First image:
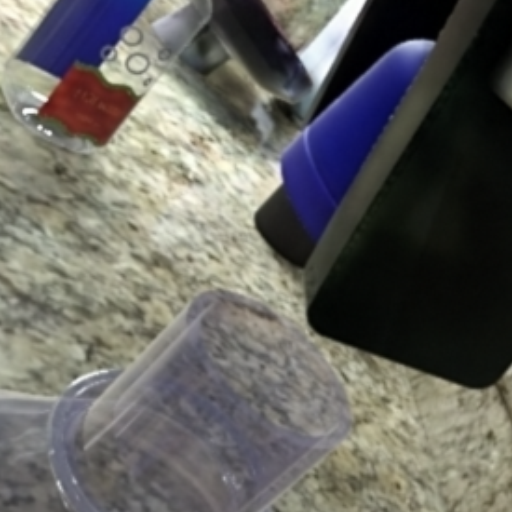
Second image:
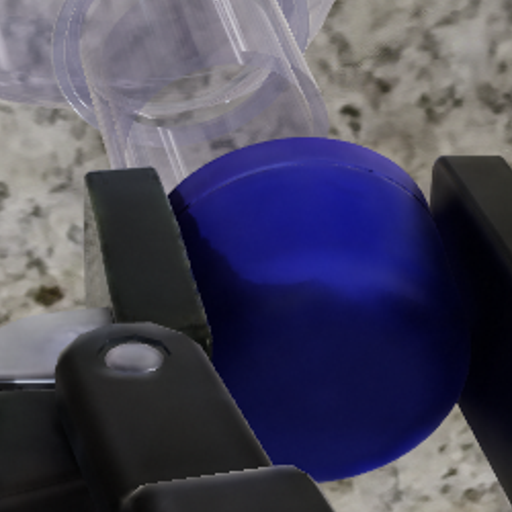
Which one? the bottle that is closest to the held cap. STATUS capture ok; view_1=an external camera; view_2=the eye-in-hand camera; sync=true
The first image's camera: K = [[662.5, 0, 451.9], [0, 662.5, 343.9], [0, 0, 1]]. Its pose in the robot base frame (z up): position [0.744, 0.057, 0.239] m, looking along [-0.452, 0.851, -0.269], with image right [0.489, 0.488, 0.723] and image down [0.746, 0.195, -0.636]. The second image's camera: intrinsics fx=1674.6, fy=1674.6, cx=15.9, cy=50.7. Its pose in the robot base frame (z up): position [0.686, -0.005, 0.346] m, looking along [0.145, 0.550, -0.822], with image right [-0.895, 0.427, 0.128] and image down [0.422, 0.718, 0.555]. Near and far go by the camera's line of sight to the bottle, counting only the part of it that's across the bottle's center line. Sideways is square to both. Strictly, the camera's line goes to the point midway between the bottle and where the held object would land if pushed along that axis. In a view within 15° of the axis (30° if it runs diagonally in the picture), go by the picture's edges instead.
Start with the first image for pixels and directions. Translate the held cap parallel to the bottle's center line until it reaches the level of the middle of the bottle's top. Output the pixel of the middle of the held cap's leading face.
(272, 353)

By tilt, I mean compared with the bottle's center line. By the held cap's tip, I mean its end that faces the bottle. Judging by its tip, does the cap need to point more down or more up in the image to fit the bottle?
down

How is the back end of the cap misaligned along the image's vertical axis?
Tilted down

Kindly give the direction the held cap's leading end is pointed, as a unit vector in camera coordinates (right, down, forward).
[-0.75, 0.58, 0.32]

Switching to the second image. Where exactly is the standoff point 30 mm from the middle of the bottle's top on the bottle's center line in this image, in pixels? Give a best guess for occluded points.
(289, 325)

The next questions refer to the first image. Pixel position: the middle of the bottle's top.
(275, 365)

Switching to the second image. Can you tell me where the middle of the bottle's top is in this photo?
(219, 142)

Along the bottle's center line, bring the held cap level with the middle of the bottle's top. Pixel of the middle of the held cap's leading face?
(240, 138)

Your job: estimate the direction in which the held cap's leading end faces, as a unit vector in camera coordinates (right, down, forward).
[-0.05, -0.57, 0.82]

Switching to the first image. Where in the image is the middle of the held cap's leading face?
(379, 249)

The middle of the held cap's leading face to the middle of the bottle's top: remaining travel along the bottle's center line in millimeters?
19.6 mm

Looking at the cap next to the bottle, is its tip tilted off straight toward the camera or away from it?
Its tip is tilted off away from the camera.

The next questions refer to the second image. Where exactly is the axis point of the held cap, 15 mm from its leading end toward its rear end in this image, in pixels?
(313, 356)

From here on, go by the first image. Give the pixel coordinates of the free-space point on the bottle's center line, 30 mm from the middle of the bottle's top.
(449, 198)

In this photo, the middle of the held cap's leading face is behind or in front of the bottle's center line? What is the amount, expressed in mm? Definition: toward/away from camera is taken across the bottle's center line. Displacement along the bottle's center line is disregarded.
1.9 mm behind

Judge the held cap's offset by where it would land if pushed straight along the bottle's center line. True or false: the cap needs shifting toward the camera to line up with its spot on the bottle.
True

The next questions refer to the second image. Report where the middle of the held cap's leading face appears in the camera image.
(285, 251)

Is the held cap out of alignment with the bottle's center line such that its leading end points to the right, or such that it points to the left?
Right

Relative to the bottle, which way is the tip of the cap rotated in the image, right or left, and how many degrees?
Right, 4 degrees
